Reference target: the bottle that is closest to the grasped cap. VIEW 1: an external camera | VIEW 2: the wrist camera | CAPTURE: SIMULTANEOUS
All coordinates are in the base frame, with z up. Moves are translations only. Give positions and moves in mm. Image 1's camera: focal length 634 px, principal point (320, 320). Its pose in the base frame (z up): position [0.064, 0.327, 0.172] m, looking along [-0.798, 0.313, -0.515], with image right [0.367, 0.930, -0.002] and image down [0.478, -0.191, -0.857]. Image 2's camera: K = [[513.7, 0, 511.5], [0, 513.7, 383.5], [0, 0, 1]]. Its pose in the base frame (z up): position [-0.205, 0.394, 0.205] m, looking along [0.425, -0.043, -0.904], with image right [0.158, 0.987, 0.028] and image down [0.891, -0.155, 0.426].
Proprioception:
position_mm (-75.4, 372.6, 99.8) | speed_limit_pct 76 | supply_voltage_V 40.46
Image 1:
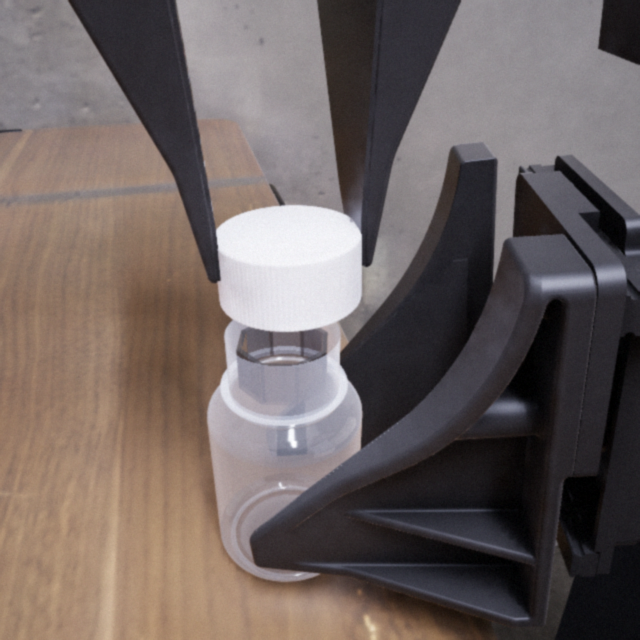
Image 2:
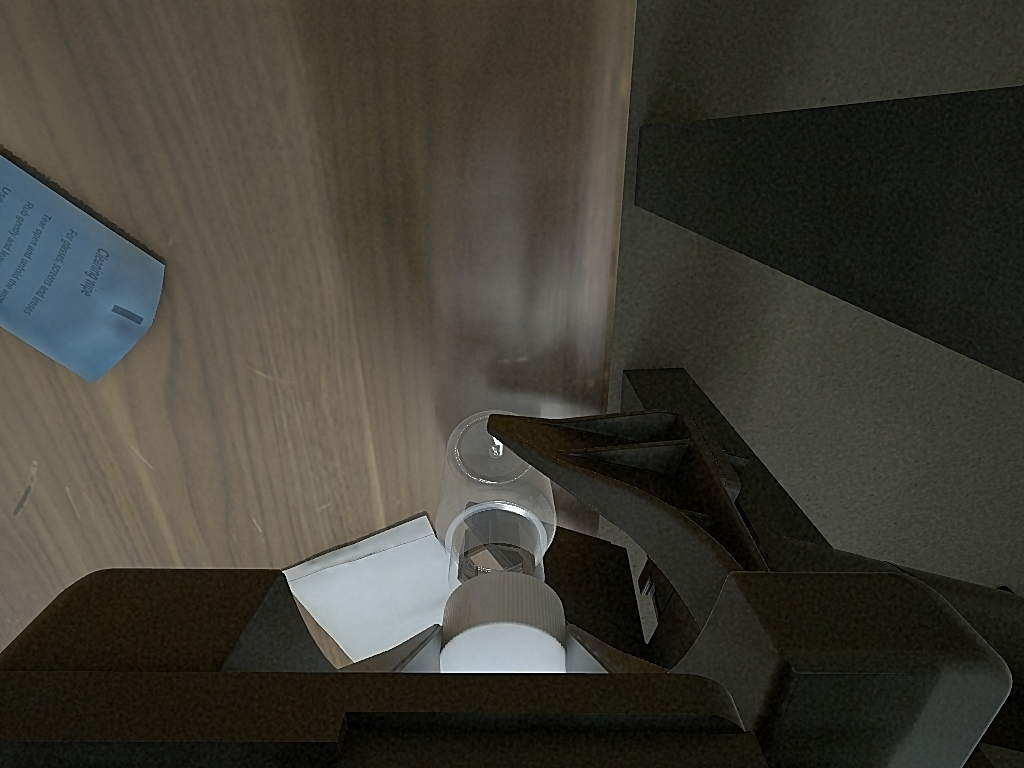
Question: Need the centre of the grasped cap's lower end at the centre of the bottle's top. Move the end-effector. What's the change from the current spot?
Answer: (-2.3, -2.0, -15.2)

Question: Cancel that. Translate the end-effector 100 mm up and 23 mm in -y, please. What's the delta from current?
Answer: (0.0, -23.0, 100.0)

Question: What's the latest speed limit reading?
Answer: 76%
